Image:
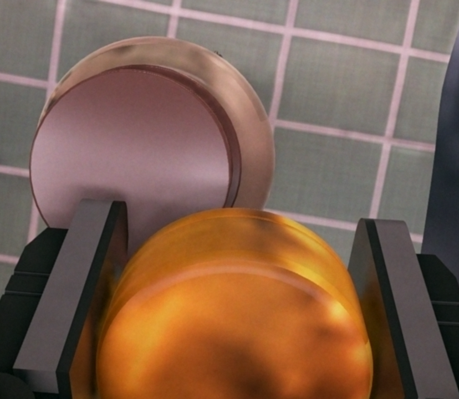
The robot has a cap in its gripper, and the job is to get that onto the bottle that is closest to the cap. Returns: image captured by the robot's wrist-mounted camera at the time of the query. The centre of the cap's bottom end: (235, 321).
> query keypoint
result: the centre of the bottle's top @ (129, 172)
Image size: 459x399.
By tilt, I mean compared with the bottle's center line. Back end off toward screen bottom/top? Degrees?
Toward screen bottom, 14°

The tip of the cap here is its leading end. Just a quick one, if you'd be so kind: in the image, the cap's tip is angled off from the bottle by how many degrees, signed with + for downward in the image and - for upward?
-14°

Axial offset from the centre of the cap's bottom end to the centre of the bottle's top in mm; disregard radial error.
Can't tell exactly from nearly end-on: roughly 0 to 11 mm. A side view would settle it.

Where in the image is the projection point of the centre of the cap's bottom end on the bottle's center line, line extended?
(121, 176)

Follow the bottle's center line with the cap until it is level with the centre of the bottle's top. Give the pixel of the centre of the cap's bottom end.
(235, 307)

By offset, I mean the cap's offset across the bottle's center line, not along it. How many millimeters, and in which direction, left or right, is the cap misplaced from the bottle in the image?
18 mm, right

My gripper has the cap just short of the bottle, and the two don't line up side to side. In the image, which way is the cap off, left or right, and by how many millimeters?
Right, 18 mm

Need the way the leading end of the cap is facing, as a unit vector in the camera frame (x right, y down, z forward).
[0.02, -0.36, 0.93]

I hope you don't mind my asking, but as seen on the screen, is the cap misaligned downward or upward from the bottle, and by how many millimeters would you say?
Downward, 23 mm

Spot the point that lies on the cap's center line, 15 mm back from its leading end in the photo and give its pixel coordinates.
(233, 377)

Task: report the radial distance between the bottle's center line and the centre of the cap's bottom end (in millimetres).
29 mm
